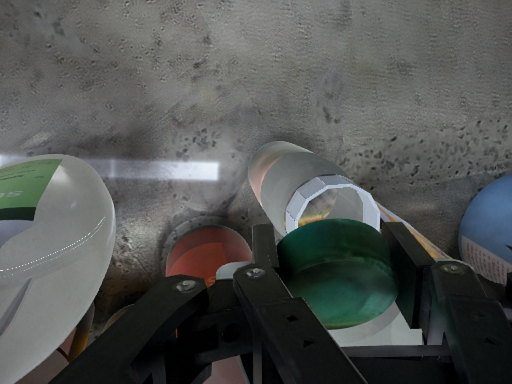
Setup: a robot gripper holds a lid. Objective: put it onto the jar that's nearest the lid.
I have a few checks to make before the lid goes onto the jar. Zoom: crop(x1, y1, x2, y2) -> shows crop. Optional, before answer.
crop(210, 120, 430, 340)
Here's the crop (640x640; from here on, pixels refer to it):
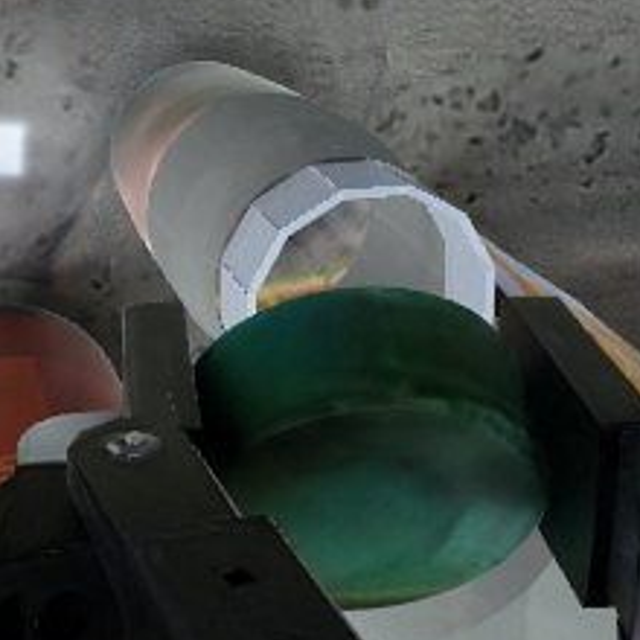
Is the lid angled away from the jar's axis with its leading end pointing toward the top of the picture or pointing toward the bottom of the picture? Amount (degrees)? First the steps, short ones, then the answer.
Leading end at (344, 400)
10 mm back along its center line: (356, 466)
If it were straight, that would be at (373, 435)
The difference has a component of 33.6 px toward the bottom of the picture
At about 7.78 px/mm, that's 33.6 / 7.78 = 4.3 mm
Its tail end leans asin(4.3 / 10) = 25° that way, so its leading end points toward the top of the picture
Answer: up, 25°
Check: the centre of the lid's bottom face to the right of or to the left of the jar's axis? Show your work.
Leading end at (344, 400), jar at (372, 312)
Gap along the axis ≈ 18.9 mm
Pushed straight on, it lands at (297, 342)
Its miss has a component of 73.9 px to the left
Scale that way ≈ 6.99 px/mm
Offset = 73.9 / 6.99 = 10.6 mm
Answer: left
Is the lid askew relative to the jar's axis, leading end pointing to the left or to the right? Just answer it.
right
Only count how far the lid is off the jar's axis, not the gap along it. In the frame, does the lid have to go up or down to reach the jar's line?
It has to go up in the frame.
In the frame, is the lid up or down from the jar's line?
It's down from the line in the frame.
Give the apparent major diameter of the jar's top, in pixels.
265 px
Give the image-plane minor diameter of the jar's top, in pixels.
233 px
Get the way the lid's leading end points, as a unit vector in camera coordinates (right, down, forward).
[-0.03, -0.67, 0.74]
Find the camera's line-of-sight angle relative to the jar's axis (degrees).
30°
